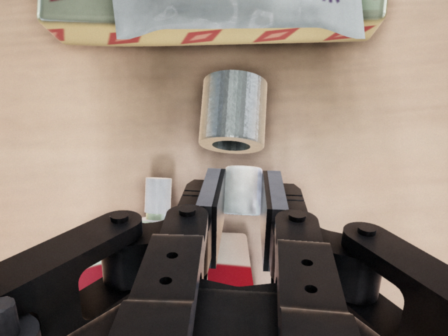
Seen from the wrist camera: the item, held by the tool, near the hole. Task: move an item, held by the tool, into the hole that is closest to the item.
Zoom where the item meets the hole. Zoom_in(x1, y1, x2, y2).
zoom_in(190, 110, 320, 240)
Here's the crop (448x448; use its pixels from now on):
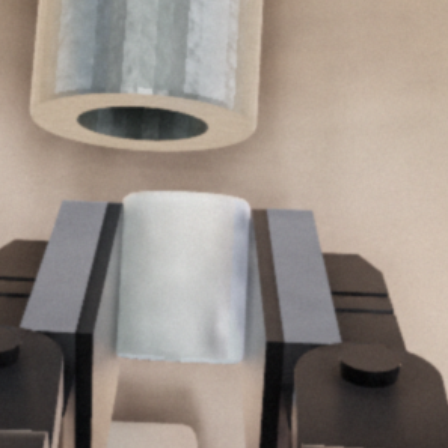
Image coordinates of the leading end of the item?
(186, 197)
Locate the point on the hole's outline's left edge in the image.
(76, 120)
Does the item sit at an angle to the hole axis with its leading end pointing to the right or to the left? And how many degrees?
1 deg left
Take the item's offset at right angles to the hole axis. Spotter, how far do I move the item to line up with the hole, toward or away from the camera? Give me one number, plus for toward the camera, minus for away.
-3.0 mm
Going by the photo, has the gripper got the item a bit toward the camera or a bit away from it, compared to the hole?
A bit toward the camera, 3.0 mm.
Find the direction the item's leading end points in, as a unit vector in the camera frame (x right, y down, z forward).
[0.05, -0.99, 0.09]
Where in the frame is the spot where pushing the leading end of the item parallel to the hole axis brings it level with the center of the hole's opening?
(191, 120)
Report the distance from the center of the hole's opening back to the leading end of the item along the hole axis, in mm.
9.1
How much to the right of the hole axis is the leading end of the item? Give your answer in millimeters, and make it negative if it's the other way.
5.6
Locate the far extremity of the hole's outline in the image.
(142, 140)
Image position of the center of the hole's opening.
(142, 124)
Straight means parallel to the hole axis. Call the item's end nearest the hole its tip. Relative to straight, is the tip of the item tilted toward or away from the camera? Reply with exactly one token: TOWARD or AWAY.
TOWARD
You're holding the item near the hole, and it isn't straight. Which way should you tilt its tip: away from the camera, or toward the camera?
away
